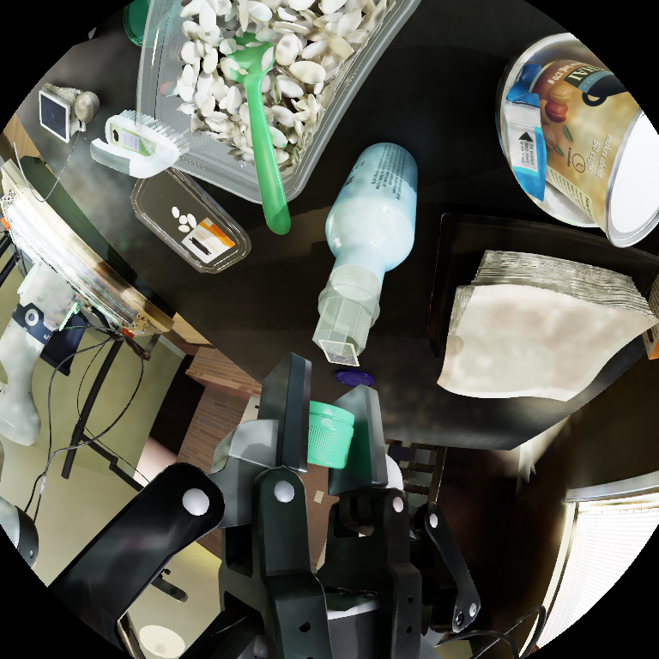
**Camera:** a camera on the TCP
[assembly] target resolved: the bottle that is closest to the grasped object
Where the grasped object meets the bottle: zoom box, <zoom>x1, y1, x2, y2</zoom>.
<zoom>200, 300, 410, 510</zoom>
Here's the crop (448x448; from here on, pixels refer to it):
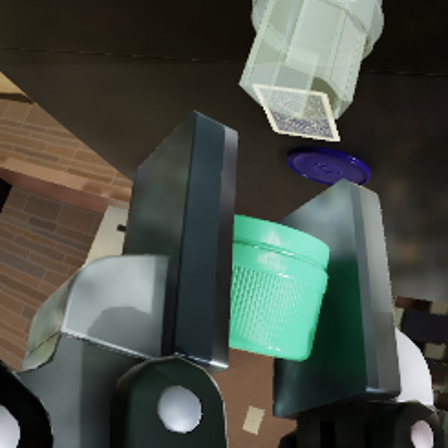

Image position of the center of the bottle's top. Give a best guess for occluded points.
[293, 93]

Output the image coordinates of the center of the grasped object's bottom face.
[253, 236]

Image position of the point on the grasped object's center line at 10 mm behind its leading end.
[240, 295]

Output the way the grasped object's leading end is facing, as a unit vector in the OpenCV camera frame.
[0.20, -0.84, 0.50]

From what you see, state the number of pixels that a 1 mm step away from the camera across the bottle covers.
2.6

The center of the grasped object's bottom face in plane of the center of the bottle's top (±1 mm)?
No

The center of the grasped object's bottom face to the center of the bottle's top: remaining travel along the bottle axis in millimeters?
26.2 mm

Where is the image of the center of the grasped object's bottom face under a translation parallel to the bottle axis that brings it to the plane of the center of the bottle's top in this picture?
[294, 97]

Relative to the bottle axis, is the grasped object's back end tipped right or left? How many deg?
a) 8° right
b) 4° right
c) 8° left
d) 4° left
b

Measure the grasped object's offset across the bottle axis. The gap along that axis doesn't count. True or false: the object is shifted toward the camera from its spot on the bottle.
False

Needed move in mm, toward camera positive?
1.6 mm
